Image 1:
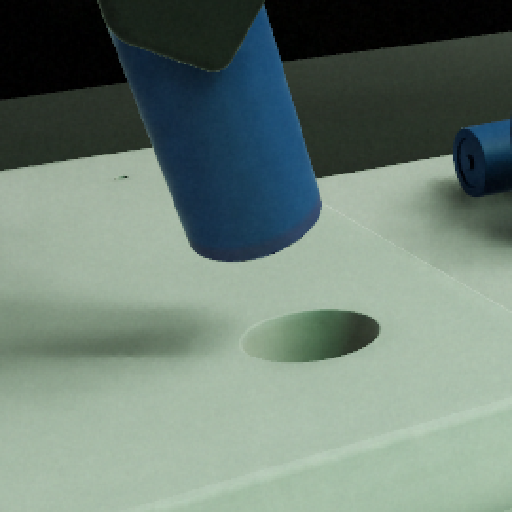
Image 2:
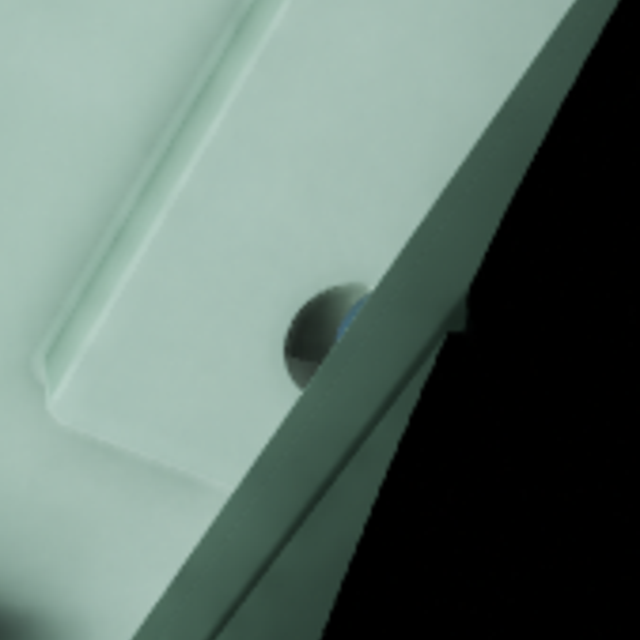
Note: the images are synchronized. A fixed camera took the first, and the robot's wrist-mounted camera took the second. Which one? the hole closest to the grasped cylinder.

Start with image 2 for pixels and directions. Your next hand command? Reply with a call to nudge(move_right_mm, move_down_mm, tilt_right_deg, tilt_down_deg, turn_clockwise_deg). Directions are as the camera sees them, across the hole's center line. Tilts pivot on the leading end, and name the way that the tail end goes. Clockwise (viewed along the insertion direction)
nudge(-2.1, 5.5, 3, 20, 0)
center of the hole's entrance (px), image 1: (310, 333)
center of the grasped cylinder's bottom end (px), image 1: (256, 222)
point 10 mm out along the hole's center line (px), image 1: (303, 256)
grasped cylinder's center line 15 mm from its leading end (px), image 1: (219, 112)
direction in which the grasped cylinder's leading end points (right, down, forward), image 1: [0.16, 0.81, 0.56]
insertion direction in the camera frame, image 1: [0.05, 0.96, 0.27]
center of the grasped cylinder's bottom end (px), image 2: (399, 351)
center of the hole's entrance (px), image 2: (347, 344)
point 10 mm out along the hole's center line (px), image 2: (369, 376)
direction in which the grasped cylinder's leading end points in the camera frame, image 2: [-0.27, 0.12, 0.96]
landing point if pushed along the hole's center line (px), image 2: (362, 303)
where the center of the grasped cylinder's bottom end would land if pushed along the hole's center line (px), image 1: (269, 347)
